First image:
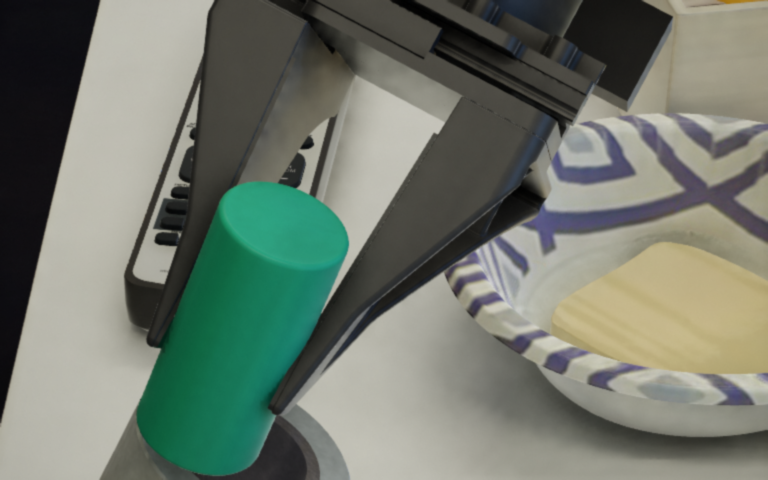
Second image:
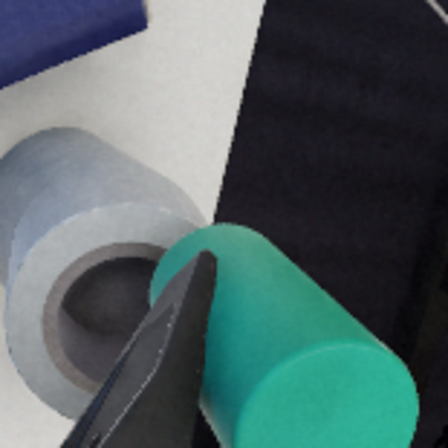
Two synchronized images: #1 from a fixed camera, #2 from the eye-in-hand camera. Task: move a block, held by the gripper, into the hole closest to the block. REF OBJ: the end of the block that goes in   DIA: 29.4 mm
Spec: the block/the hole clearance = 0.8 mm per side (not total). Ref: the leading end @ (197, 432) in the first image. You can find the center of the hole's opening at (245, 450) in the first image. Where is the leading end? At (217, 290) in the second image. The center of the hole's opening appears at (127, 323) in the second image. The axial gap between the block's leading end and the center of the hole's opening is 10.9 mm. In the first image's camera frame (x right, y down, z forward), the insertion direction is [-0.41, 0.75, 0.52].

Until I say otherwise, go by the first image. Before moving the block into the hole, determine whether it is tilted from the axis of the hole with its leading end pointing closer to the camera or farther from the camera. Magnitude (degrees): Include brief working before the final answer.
If it were straight, the block would be seen about 53° from end-on
It's seen about 51° from end-on
Its back end leans 53 - 51 = 2° closer to the camera, so its leading end points farther from the camera
Answer: farther, 2 deg
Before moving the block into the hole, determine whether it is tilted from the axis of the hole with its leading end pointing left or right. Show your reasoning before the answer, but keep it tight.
Leading end at (197, 432)
50 mm back along its center line: (267, 262)
If it were straight, that would be at (285, 266)
The difference has a component of 17.3 px left
At about 4.68 px/mm, that's 17.3 / 4.68 = 3.7 mm
Its back end leans asin(3.7 / 50) = 4° that way, so its leading end points right
Answer: right
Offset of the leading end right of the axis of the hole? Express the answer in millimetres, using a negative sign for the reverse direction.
-11.4
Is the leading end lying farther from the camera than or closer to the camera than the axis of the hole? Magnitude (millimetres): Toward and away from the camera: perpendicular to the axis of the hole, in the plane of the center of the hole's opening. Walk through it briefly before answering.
The first image: leading end at (197, 432), hole at (245, 450)
The second image: leading end at (217, 290), hole at (127, 323)
Let g be the gap along the axis, d the offset away from the first image's camera, and s the offset to the right in the first image
s ≈ -11.4 mm
In the first image it looks -1.6 mm out along the axis: 0.8 g + 0.6 d + 0.01 s = -1.6
In the second image it looks 19.6 mm across the axis (right is positive): -0.61 d - 0.8 s = 19.6
Solving: g = 11.0 mm, d = -17.2 mm
Answer: closer, 17.2 mm
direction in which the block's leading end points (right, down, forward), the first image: [-0.34, 0.76, 0.55]
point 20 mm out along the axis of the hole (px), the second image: (137, 361)
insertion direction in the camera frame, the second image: [-0.22, -0.19, 0.96]
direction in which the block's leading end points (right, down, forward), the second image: [-0.30, -0.19, 0.94]
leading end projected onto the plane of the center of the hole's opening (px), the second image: (208, 273)
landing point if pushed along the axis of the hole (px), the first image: (179, 466)
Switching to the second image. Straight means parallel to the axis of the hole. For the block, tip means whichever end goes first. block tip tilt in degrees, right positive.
-4
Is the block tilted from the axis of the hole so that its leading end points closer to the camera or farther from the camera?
closer
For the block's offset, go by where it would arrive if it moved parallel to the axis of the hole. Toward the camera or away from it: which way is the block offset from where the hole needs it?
Toward
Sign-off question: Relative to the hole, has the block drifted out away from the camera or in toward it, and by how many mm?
In toward the camera, 4.0 mm
